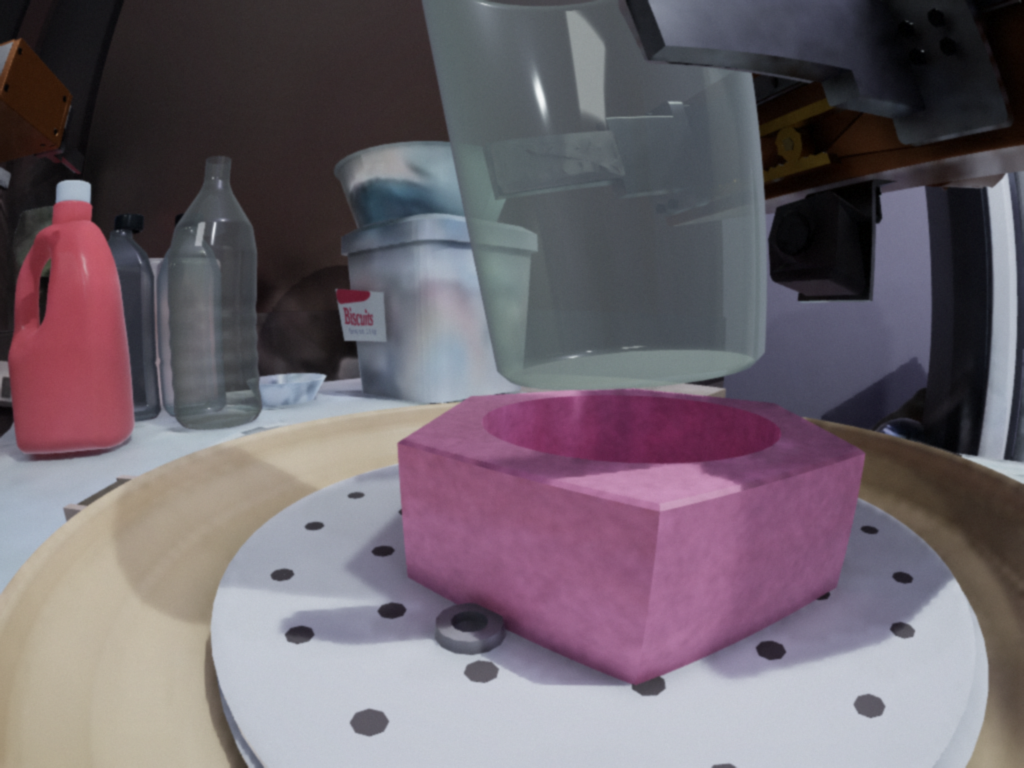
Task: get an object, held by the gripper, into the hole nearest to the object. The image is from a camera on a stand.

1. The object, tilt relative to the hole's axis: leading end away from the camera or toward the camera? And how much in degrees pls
Away, 3°
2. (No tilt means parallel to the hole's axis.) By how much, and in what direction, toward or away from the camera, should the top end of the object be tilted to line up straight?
3° away from the camera
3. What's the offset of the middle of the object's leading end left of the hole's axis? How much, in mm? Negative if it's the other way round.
0.5
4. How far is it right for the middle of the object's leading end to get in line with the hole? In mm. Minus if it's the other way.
0.5
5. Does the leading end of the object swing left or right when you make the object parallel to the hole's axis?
Left
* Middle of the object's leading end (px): (631, 366)
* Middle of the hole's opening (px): (631, 419)
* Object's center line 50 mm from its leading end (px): (604, 133)
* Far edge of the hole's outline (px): (632, 395)
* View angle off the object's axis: 82°
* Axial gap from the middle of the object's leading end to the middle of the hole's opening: 11.4 mm
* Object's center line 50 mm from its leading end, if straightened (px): (628, 135)
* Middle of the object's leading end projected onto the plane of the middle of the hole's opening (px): (629, 419)
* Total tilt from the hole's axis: 6°
